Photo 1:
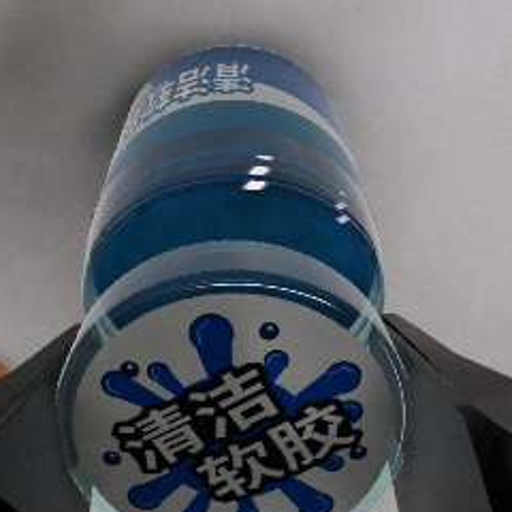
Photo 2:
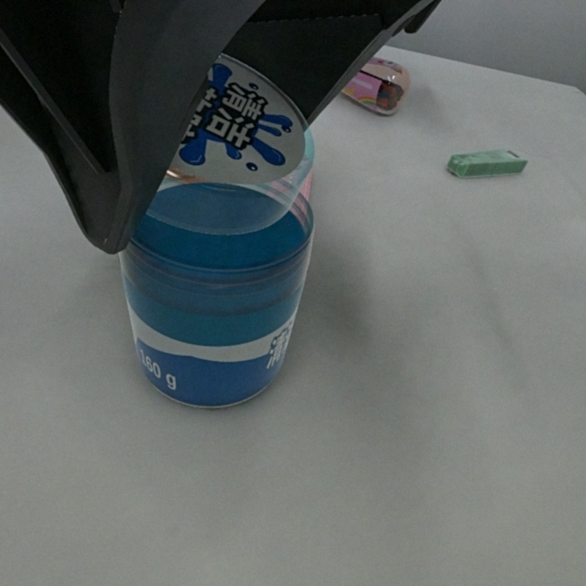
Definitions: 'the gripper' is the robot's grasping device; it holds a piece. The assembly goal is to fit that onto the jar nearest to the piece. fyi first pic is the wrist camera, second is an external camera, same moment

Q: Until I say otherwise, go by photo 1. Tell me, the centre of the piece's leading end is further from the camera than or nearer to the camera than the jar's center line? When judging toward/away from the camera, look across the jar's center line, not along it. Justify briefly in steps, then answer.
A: Photo 1: leading end at [233, 394], jar at [234, 312]
Photo 2: leading end at [200, 152], jar at [220, 204]
Let g be the gap along the axis, d the offset away from photo 1's camera, and s the offset to the right in photo 1
s ≈ -0.4 mm
In photo 1 it looks 16.6 mm out along the axis: 0.67 g + 0.74 d = 16.6
In photo 2 it looks -6.9 mm across the axis (right is positive): -0.73 d - 0.68 s = -6.9
Solving: g = 13.9 mm, d = 9.8 mm
So: Further
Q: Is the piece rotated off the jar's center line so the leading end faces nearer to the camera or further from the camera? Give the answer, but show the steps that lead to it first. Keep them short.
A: Leading end at [233, 394]
10 mm back along its center line: [233, 422]
If it were straight, that would be at [233, 434]
The difference has a component of 9.6 px nearer to the camera
At about 3.21 px/mm, that's 9.6 / 3.21 = 3.0 mm
Its back end leans asin(3.0 / 10) = 17° that way, so its leading end points further from the camera
So: Further
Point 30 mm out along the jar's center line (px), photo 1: [236, 428]
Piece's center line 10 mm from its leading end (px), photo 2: [207, 125]
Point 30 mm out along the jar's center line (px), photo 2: [224, 111]
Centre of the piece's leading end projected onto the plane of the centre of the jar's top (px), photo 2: [200, 191]
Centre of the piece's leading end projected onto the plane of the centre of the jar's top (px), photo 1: [232, 346]
